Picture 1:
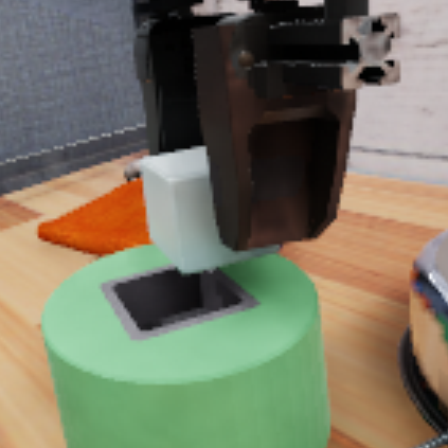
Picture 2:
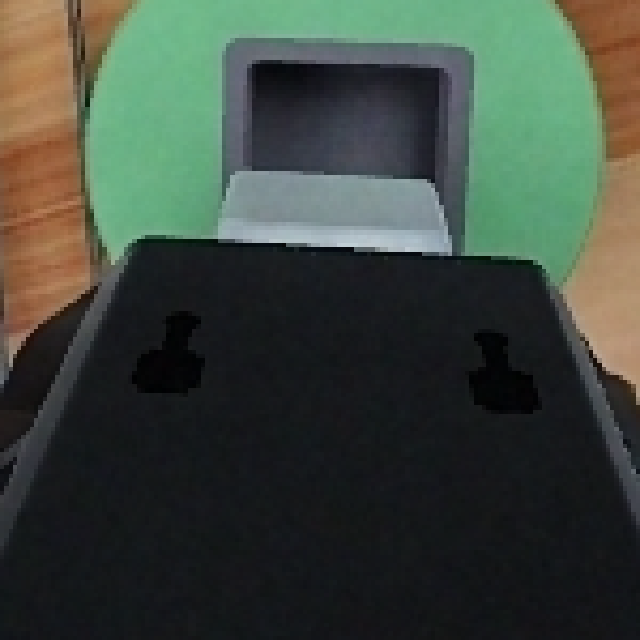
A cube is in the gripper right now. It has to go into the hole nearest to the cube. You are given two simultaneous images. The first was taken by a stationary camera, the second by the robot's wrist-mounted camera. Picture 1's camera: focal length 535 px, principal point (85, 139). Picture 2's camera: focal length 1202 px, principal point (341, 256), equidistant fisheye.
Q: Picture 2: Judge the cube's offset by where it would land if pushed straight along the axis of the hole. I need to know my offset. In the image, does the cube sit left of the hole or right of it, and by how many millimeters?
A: Left of it, 2.3 mm

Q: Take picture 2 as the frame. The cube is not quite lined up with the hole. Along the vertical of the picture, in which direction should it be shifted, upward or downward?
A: Upward

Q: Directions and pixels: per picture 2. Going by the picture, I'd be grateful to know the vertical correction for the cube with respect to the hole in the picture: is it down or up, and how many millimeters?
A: Up, 11.0 mm

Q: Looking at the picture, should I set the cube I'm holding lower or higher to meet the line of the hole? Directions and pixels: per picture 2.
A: higher
